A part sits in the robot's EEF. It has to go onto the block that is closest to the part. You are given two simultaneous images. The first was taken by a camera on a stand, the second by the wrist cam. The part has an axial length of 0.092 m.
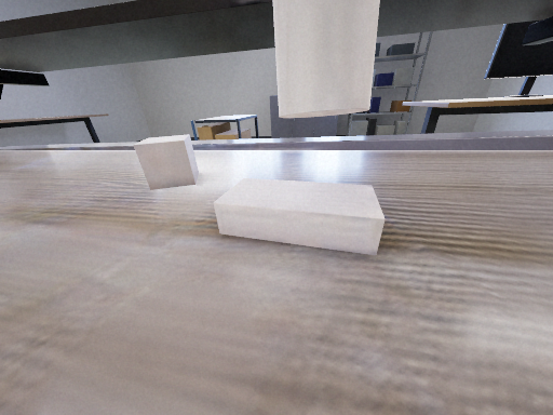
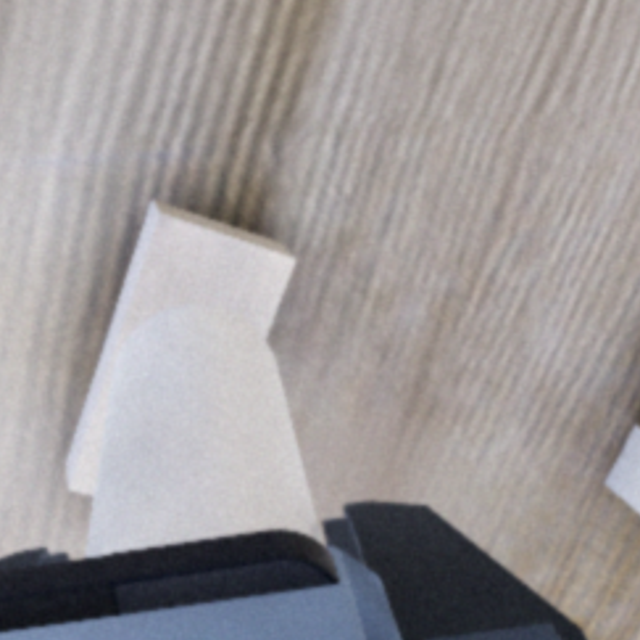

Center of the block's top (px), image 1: (296, 193)
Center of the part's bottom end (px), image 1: (322, 114)
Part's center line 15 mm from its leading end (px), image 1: (323, 62)
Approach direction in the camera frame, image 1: [0.04, 0.88, 0.46]
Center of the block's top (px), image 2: (177, 379)
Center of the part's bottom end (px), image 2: (195, 386)
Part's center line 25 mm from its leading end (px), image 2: (198, 443)
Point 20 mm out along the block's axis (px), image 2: (190, 414)
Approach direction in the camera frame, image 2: [-0.11, -0.47, 0.88]
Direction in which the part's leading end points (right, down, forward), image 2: [0.00, -0.48, 0.88]
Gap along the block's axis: 29 mm
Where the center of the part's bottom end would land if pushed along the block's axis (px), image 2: (176, 338)
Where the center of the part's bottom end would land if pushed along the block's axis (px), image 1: (317, 191)

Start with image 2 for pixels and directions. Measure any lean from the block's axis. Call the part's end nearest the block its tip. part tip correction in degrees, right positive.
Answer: -6

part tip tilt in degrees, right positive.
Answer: 6

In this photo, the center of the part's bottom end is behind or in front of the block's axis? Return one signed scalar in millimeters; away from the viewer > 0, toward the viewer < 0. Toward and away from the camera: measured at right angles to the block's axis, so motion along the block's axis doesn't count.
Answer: -8

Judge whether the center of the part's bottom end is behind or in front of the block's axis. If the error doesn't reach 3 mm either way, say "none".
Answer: In front
